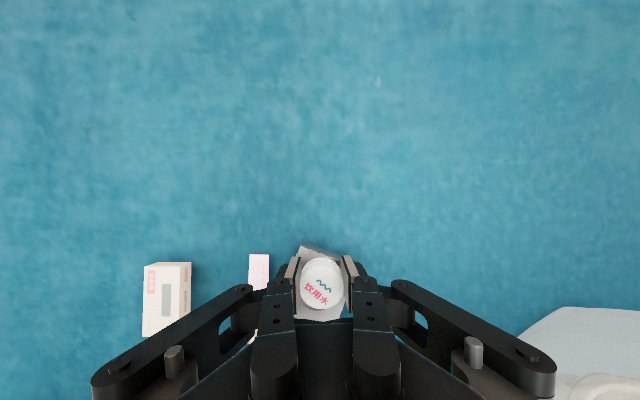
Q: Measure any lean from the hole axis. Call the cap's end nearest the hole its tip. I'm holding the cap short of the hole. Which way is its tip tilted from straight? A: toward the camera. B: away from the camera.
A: A

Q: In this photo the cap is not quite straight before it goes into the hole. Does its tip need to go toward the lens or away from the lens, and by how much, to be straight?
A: Away from the lens, 7.4°

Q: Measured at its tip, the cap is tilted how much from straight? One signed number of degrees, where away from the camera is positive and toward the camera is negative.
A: -7.4°

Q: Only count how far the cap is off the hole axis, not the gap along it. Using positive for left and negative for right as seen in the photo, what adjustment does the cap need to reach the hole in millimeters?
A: +3 mm

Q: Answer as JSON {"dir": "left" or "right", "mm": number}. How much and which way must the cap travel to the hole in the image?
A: {"dir": "left", "mm": 3}

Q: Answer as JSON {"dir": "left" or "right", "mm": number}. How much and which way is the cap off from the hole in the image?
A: {"dir": "right", "mm": 3}

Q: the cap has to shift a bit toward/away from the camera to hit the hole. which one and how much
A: away, 10 mm

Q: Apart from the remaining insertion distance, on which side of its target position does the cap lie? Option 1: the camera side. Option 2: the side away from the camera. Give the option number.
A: 1

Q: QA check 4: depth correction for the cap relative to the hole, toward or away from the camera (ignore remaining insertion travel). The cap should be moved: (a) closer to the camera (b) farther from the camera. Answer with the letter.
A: b
